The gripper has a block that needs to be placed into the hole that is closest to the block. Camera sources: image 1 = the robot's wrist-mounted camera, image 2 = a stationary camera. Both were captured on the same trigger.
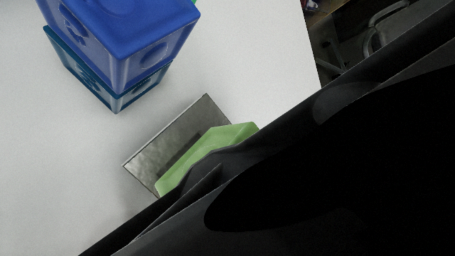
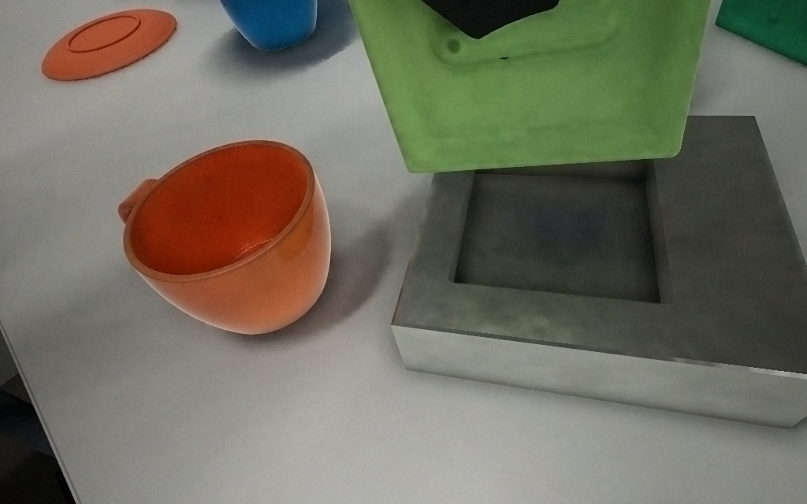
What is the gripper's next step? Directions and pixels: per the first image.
Tilt the block's tail end 6° toward the top of the picture and 3° to the far side, pivoting on its leading end. Move the block 4.9 mm toward the top of the picture and 7.6 mm to the far side. Then slide it straight in.
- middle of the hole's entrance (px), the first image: (200, 170)
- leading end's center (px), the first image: (210, 178)
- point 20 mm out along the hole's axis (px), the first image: (209, 172)
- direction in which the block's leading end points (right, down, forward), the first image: [-0.46, 0.05, 0.88]
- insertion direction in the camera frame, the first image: [-0.52, 0.14, 0.84]
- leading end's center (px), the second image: (535, 94)
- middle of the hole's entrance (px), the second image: (556, 214)
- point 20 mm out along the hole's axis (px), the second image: (563, 161)
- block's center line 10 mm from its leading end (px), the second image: (532, 55)
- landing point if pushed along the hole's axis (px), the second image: (528, 204)
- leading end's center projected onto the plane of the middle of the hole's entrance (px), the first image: (191, 175)
